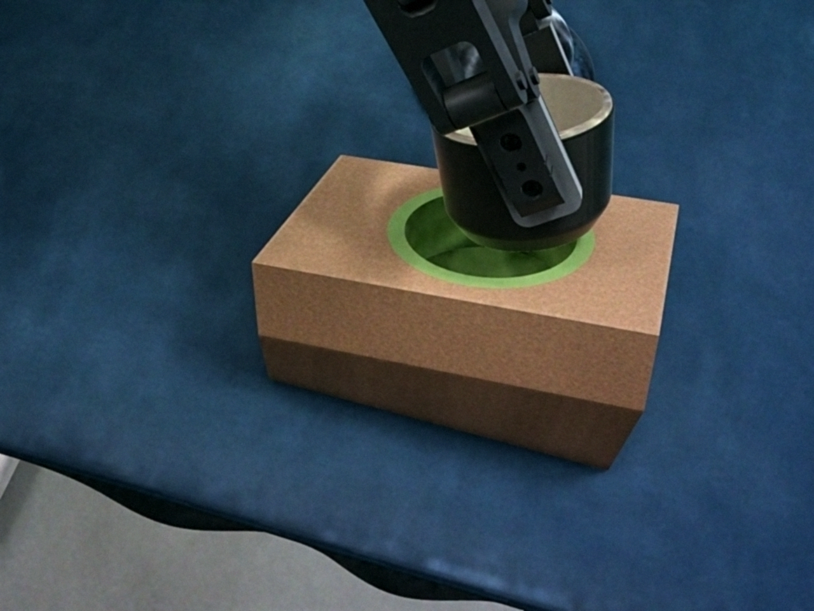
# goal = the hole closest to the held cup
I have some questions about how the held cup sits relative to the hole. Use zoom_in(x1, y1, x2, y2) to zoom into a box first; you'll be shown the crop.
zoom_in(340, 0, 720, 380)
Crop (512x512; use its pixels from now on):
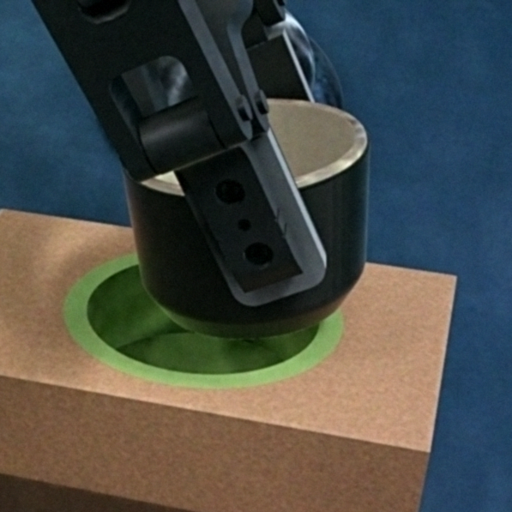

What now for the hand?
Swing the held cup's back end 8.3° right, pivoting on its leading end. Shift the held cup 13 mm left and 1 mm to the far side. Then push it straight in.
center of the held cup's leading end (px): [254, 294]
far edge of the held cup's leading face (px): [256, 251]
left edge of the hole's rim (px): [87, 302]
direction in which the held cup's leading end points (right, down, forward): [0.13, 0.83, 0.54]
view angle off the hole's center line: 60.0°
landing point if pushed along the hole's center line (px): [251, 317]
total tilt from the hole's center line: 8.3°
